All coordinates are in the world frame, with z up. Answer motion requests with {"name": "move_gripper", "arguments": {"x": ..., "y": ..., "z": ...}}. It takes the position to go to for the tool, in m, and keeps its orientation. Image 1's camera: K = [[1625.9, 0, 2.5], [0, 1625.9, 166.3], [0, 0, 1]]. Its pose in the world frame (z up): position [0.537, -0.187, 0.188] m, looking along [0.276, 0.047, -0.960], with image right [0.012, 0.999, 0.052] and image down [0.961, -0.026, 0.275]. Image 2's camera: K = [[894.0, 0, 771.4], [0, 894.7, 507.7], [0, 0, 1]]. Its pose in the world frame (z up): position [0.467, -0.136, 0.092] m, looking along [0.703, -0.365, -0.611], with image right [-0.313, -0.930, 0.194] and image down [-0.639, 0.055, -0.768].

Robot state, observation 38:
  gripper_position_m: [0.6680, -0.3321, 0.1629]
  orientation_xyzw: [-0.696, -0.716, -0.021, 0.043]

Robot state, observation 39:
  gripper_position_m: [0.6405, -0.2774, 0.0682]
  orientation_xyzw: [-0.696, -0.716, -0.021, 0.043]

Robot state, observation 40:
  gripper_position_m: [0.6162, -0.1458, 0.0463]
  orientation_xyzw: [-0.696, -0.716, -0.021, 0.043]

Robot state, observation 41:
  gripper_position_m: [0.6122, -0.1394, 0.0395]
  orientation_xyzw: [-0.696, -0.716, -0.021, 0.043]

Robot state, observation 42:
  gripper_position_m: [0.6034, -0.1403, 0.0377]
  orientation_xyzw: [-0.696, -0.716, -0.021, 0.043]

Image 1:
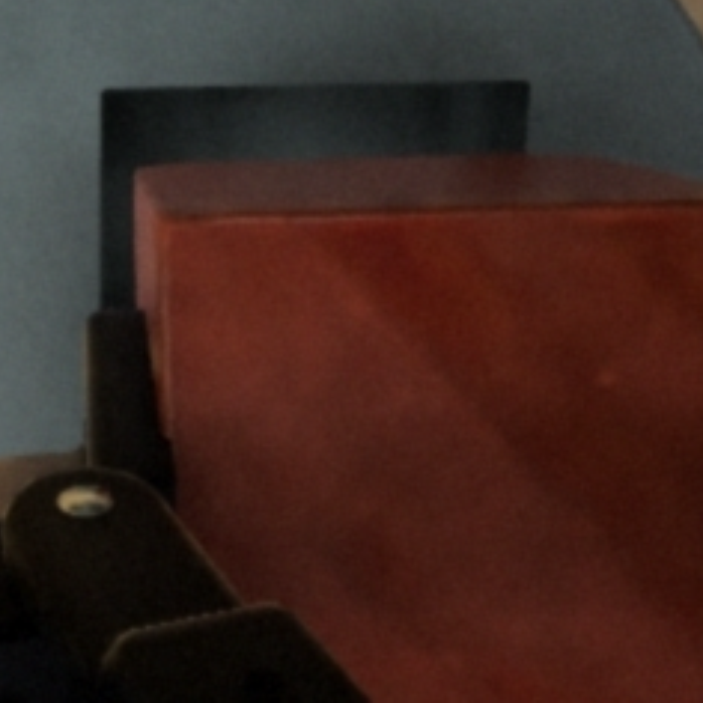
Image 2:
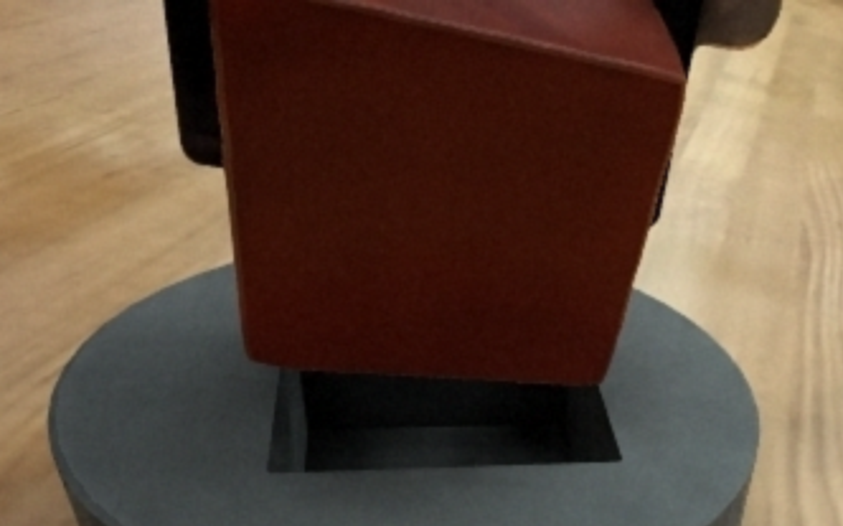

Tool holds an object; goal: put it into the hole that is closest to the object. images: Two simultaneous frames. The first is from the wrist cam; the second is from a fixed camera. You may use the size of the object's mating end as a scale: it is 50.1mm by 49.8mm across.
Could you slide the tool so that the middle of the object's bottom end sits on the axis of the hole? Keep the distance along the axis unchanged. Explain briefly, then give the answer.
Now at [0.6034, -0.1403, 0.0377]
Move by [-0.0045, -0.0021, 0.0000]
x: 0.6034 - 0.0045 = 0.5989
y: -0.1403 - 0.0021 = -0.1424
z: 0.0377 + 0.0000 = 0.0377
So: {"name": "move_gripper", "arguments": {"x": 0.5989, "y": -0.1424, "z": 0.0377}}
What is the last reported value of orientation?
[-0.696, -0.716, -0.021, 0.043]
